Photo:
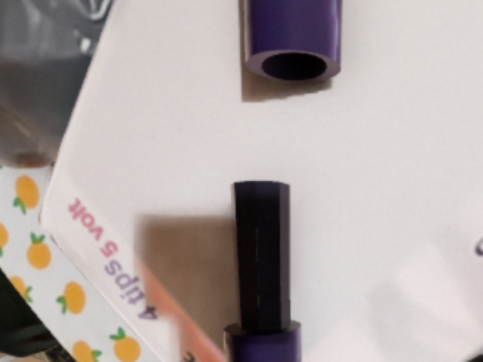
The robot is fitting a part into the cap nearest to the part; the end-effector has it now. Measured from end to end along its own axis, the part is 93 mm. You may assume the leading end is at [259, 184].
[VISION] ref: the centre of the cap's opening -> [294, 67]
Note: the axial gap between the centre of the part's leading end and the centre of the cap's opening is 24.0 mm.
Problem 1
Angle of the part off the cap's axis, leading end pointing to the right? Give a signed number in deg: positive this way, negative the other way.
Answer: 0
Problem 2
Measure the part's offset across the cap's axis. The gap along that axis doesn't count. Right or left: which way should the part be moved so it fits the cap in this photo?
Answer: right
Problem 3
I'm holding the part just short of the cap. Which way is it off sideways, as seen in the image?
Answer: Left.
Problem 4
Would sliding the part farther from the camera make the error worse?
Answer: No
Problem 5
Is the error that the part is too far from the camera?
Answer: No
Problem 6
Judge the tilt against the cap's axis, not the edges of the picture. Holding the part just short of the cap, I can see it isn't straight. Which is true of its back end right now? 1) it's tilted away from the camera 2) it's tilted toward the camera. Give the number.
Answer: 2
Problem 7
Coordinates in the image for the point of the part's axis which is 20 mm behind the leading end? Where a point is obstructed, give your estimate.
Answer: [262, 273]
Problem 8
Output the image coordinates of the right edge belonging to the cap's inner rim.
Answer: [327, 67]
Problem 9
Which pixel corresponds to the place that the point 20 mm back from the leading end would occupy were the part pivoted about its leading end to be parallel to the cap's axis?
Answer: [262, 273]
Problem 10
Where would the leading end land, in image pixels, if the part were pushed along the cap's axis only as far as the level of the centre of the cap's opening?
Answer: [256, 56]
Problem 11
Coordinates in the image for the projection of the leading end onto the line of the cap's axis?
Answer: [293, 187]
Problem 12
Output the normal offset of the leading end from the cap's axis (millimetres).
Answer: 9.3
